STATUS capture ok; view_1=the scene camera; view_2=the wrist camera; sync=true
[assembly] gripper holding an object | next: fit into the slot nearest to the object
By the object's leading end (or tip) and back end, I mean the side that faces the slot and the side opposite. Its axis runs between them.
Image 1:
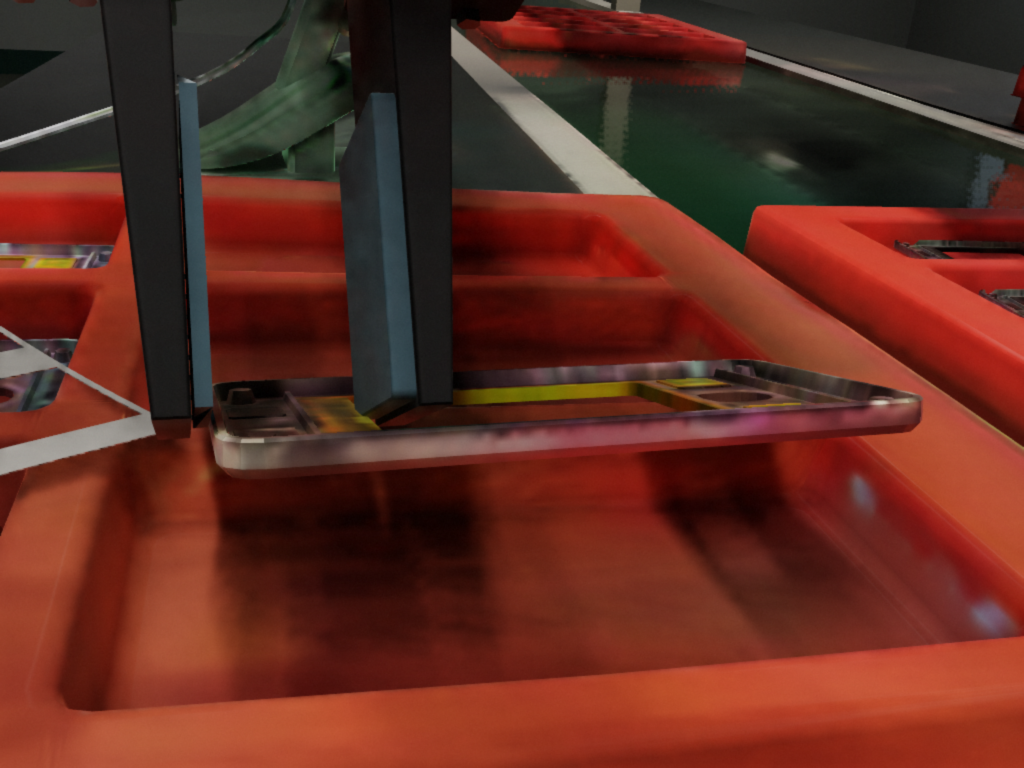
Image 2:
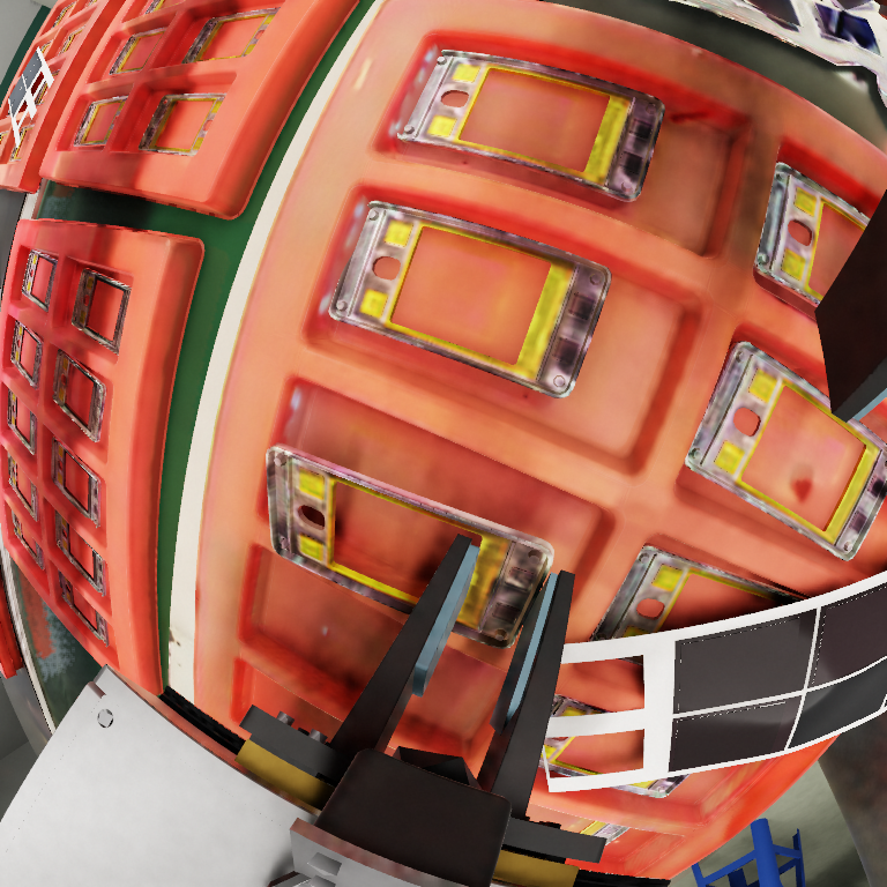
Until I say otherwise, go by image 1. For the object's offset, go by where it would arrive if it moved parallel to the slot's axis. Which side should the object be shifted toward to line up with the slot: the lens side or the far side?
the lens side
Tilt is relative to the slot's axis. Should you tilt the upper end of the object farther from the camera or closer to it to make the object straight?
closer
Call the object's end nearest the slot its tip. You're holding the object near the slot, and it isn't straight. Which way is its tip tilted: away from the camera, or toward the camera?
toward
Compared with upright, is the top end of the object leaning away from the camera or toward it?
away
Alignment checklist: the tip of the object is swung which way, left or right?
right
